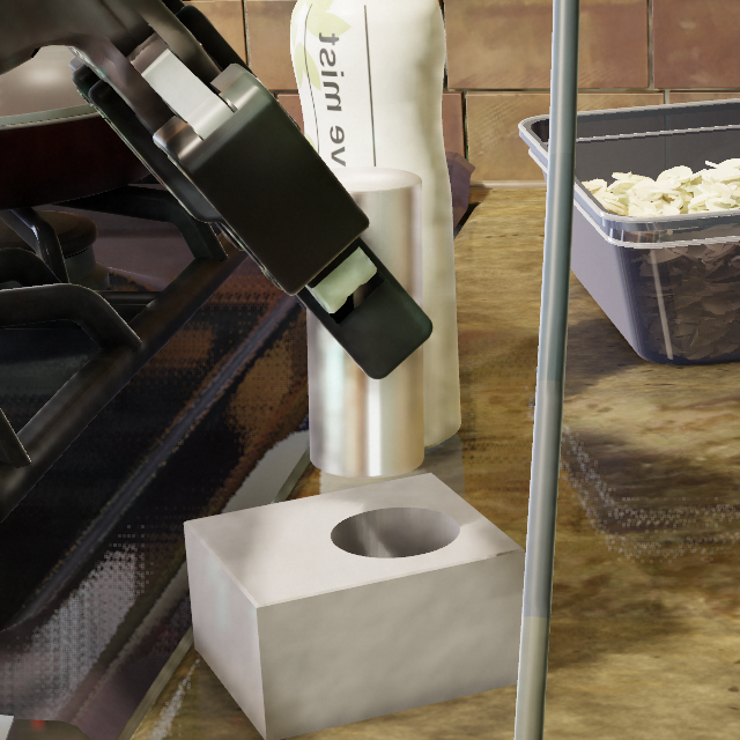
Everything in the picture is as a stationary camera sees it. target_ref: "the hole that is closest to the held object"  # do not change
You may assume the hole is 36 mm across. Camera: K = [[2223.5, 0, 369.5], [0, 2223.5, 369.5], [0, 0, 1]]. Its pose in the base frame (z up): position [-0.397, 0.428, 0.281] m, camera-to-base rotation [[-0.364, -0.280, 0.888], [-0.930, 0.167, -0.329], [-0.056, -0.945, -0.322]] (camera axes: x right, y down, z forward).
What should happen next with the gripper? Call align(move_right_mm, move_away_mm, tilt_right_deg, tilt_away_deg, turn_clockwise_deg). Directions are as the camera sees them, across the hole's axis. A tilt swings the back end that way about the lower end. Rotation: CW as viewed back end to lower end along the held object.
align(6.6, -2.1, -3, -2, 0)
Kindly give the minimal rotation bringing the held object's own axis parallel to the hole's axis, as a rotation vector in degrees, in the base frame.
[-4, 0, 0]
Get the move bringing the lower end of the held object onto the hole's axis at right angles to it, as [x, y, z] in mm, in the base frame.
[-4.2, -5.5, 0.0]
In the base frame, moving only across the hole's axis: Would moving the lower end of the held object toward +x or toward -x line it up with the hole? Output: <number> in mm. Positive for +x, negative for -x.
-4
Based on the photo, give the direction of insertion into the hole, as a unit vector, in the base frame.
[0.00, 0.00, -1.00]
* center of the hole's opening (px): [395, 532]
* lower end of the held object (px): [366, 459]
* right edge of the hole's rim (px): [460, 528]
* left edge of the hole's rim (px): [330, 535]
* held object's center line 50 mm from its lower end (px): [366, 284]
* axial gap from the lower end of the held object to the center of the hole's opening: 21 mm
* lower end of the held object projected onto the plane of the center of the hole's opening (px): [371, 530]
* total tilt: 3.7°
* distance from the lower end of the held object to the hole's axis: 7 mm
